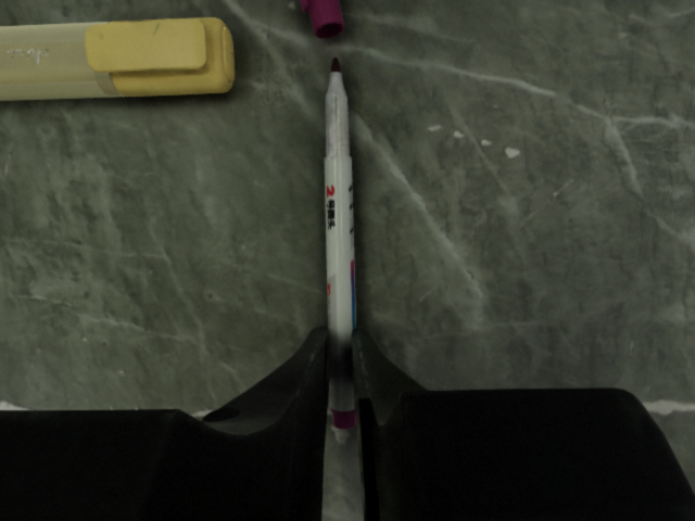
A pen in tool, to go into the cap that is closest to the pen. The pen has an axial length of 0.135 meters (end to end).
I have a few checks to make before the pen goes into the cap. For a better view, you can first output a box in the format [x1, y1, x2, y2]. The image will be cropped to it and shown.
[260, 0, 430, 170]
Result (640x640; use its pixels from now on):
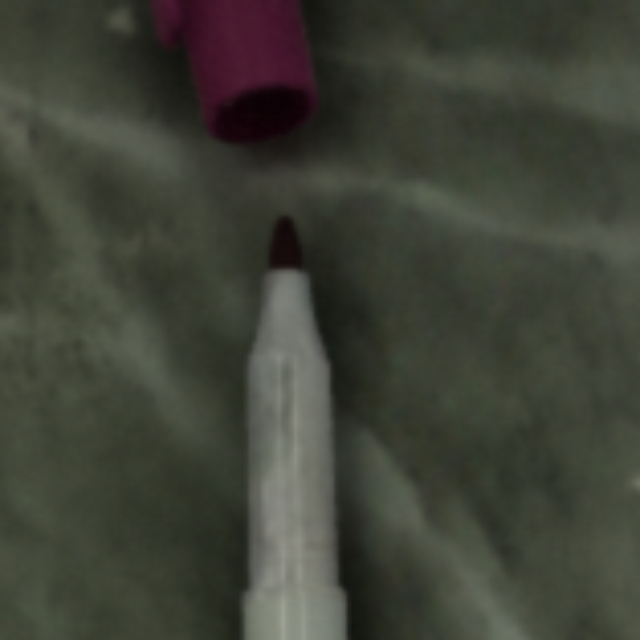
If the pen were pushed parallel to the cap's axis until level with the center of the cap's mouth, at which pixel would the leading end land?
(264, 124)
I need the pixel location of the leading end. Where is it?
(284, 216)
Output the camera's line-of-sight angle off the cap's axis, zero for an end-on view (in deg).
66
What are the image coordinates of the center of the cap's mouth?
(262, 115)
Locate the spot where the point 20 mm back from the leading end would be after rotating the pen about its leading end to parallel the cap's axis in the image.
(332, 430)
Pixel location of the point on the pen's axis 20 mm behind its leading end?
(290, 433)
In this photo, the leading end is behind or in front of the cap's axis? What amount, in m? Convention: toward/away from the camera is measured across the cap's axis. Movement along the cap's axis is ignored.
0.002 m behind
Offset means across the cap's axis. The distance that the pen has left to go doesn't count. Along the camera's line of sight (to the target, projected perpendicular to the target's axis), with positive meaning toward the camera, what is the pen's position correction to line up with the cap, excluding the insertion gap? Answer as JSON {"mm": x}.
{"mm": 2}
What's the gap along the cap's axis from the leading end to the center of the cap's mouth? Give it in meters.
0.008 m
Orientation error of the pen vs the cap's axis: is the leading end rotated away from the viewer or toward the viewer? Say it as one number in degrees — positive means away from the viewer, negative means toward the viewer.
+3
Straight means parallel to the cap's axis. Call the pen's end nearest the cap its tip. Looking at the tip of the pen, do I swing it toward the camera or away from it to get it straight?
Toward
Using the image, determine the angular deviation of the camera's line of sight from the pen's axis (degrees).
67
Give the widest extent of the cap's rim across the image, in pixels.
101
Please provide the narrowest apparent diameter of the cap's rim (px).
48
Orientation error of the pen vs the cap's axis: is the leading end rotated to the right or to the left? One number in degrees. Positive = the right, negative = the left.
+11
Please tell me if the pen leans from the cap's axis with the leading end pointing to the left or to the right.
right
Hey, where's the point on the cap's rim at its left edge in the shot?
(213, 128)
